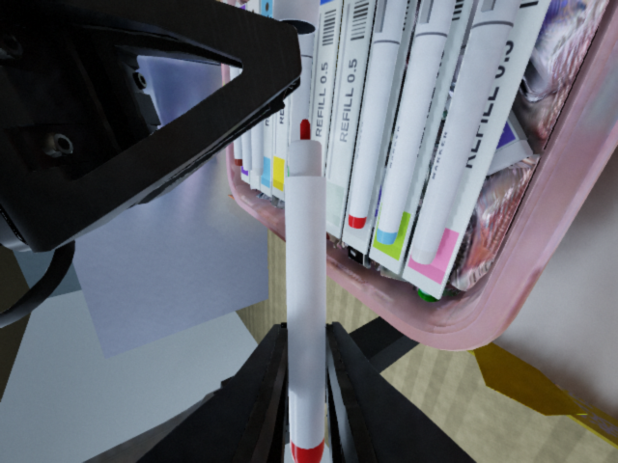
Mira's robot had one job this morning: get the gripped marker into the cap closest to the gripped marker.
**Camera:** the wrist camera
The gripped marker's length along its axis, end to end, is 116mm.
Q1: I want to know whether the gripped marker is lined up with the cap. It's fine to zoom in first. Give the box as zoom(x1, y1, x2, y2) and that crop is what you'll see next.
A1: zoom(160, 0, 480, 320)
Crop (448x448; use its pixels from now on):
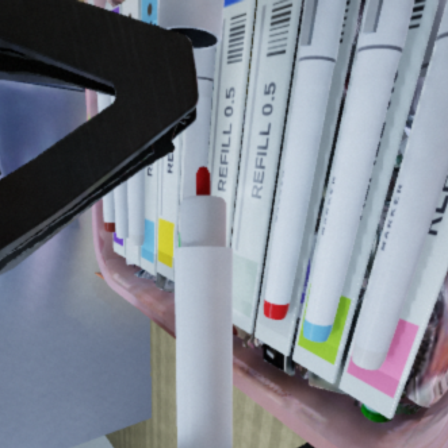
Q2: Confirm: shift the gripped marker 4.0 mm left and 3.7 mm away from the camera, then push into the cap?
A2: Not yet. Tilt the gripped marker's tail end 3 deg left and 15 deg away from the camera, pivoting on its leading end. Then make that move, and slide it straight in.
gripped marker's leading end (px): (203,166)
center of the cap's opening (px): (189,38)
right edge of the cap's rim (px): (217,41)
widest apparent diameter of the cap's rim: 56 px
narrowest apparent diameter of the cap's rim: 20 px
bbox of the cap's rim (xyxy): [161, 27, 217, 48]
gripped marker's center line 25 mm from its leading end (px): (203,280)
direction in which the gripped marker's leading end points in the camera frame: [0.00, -0.99, -0.12]
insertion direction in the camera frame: [0.06, -0.93, -0.37]
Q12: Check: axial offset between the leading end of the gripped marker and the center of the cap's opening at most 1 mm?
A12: no
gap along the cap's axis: 24.1 mm
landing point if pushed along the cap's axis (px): (209,33)
